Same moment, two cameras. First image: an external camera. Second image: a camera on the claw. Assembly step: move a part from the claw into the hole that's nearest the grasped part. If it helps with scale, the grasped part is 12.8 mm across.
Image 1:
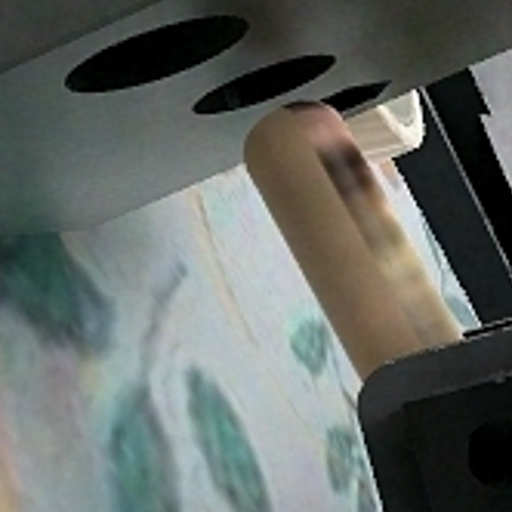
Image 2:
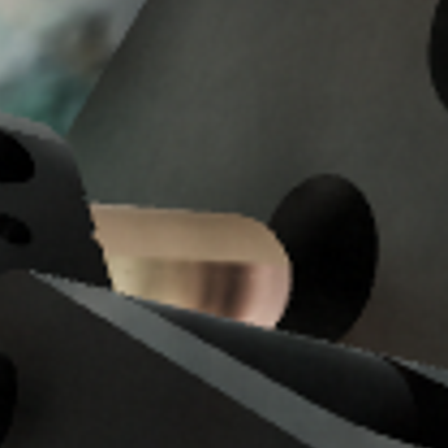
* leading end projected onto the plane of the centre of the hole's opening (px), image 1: (269, 91)
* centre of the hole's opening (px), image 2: (313, 263)
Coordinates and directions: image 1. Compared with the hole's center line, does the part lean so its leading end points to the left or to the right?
left
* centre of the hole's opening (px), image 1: (264, 85)
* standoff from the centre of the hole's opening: 2.8 mm
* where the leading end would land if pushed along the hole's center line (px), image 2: (285, 286)
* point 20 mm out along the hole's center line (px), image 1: (327, 246)
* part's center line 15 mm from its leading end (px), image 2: (145, 277)
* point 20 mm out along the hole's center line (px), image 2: (142, 233)
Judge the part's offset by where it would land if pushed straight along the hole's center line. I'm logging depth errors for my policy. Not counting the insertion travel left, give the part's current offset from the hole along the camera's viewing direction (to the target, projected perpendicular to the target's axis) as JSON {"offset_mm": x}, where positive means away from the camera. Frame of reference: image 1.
{"offset_mm": 4.5}
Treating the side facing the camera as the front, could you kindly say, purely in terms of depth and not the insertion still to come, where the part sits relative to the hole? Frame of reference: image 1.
Behind it
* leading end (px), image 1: (277, 113)
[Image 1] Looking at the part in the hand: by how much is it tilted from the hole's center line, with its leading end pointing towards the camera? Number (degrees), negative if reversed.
-3
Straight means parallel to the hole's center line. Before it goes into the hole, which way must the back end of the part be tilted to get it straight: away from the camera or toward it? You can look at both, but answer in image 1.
The back end must be tilted 3° away from the camera.
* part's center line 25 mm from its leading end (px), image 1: (379, 298)
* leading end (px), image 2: (263, 282)
